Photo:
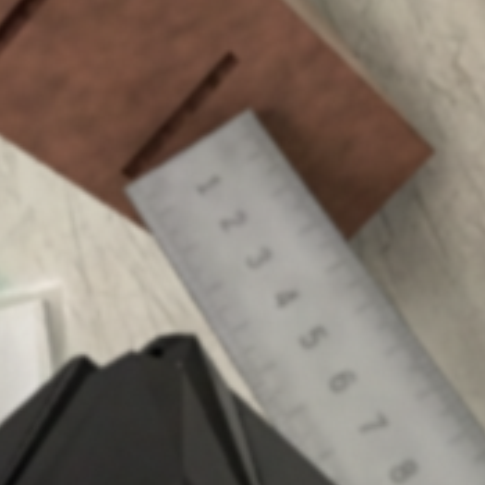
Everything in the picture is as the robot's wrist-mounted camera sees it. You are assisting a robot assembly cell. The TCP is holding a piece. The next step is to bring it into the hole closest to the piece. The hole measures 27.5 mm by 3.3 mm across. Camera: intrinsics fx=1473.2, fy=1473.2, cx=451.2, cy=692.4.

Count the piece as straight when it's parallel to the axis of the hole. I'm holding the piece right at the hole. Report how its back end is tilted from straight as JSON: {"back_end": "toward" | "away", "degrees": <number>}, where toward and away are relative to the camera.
{"back_end": "toward", "degrees": 5}

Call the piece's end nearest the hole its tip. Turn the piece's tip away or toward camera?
toward

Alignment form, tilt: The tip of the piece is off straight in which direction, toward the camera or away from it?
The tip is off straight by 5° away from the camera.

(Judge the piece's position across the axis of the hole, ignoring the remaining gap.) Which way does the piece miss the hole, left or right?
left

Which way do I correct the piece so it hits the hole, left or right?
right

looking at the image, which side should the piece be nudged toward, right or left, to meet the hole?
right

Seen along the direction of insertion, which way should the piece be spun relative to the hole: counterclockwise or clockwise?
It should be spun counterclockwise.

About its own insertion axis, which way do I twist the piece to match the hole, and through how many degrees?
Counterclockwise, through 18 degrees.

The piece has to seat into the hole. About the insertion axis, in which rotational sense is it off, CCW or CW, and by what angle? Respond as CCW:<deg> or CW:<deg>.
CW:18
